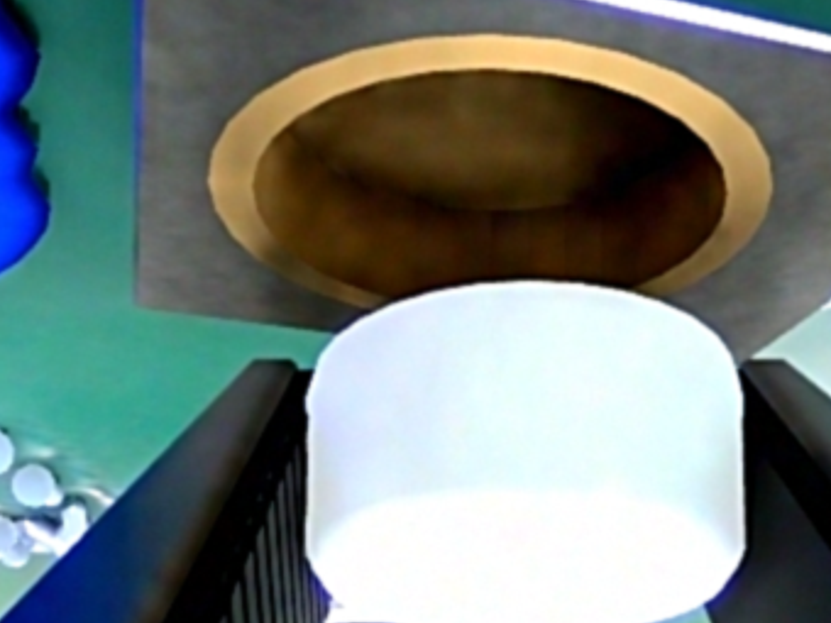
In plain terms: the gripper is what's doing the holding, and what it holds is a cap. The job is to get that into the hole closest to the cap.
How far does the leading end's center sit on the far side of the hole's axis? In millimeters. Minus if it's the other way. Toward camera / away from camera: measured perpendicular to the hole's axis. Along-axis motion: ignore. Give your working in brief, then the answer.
Leading end at x=521, y=393, hole at x=488, y=213
Gap along the axis ≈ 11.8 mm
Pushed straight in, it lands at x=524, y=262
Its miss has a component of 48.2 px away from the camera
Scale that way ≈ 5.81 px/mm
Offset = 48.2 / 5.81 = 8.3 mm
Answer: 8.3
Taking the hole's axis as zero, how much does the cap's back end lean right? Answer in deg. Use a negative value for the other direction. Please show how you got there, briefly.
Leading end at x=521, y=393
10 mm back along its center line: x=522, y=504
If it were straight, that would be at x=519, y=508
The difference has a component of 2.8 px right
At about 12.11 px/mm, that's 2.8 / 12.11 = 0.2 mm
Its back end leans asin(0.2 / 10) = 1° that way, so its leading end points left
Answer: 1
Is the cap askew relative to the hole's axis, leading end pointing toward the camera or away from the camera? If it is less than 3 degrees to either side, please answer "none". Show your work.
If it were straight, the cap would be seen about 70° from end-on
It's seen about 64° from end-on
Its back end leans 70 - 64 = 6° toward the camera, so its leading end points away from the camera
Answer: away
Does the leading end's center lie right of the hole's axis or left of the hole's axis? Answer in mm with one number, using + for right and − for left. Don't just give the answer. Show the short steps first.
Leading end at x=521, y=393, hole at x=488, y=213
Gap along the axis ≈ 11.8 mm
Pushed straight in, it lands at x=524, y=262
Its miss has a component of 37.0 px right
Scale that way ≈ 12.13 px/mm
Offset = 37.0 / 12.13 = 3.1 mm
Answer: 3.1
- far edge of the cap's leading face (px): x=517, y=474
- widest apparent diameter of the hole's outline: 473 px
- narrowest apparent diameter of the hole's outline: 241 px
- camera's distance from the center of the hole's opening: 9.8 cm
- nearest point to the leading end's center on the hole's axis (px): x=484, y=355
